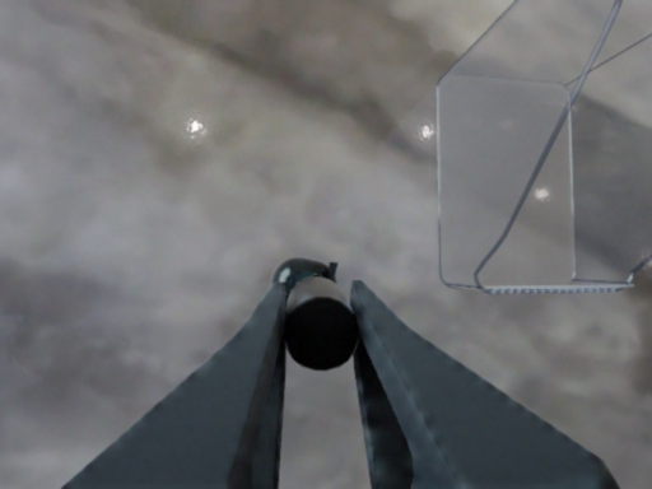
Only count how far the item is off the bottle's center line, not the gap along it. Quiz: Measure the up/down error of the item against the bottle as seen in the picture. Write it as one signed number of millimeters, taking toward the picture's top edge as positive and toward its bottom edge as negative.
-3.0 mm
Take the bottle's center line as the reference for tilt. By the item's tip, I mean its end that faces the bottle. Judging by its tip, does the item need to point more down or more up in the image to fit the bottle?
down
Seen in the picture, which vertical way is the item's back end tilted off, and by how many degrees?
Down, 3°
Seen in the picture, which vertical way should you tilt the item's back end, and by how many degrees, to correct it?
Up, 3°
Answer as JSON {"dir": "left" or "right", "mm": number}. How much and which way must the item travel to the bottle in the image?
{"dir": "right", "mm": 1.4}
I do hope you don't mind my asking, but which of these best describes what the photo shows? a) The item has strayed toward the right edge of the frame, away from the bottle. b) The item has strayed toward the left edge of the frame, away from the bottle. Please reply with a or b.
b
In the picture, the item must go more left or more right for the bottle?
More right
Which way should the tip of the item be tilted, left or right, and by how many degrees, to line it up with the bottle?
Left, 6 degrees
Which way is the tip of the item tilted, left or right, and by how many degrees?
Right, 6 degrees
